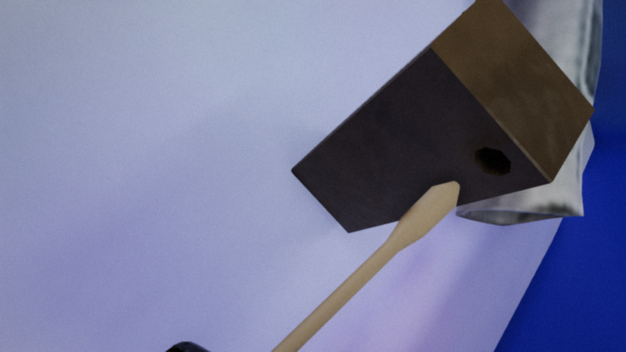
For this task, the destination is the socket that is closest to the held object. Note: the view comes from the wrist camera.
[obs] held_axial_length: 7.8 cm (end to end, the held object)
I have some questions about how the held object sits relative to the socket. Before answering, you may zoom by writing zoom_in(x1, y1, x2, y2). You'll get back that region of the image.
zoom_in(300, 50, 560, 310)
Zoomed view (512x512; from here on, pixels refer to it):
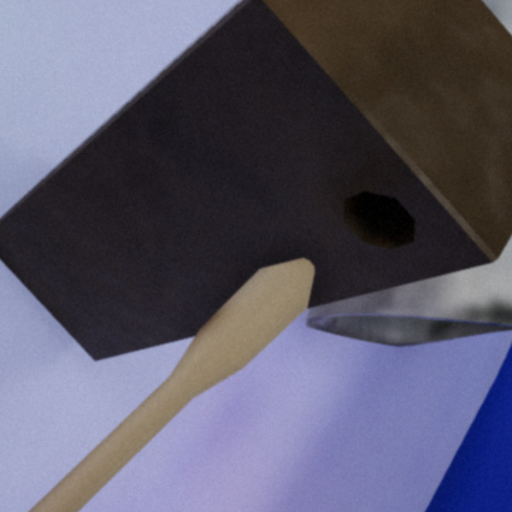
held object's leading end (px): [306, 265]
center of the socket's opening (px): [378, 220]
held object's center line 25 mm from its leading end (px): [96, 470]
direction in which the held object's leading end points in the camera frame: [0.74, -0.61, 0.28]
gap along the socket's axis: 3.3 mm
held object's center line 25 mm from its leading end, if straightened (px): [133, 494]
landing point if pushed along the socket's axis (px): [325, 240]
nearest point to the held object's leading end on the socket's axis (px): [359, 247]
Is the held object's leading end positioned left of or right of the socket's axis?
left
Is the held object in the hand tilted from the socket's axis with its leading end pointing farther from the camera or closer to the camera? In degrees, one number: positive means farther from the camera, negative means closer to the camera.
-6.0
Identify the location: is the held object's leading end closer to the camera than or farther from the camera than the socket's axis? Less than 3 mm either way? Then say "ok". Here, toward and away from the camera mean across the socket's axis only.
farther
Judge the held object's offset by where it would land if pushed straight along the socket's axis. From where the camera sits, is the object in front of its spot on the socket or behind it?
behind
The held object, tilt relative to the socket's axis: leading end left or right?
right
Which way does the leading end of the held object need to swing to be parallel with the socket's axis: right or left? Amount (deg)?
left, 7.4°
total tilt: 9.5°
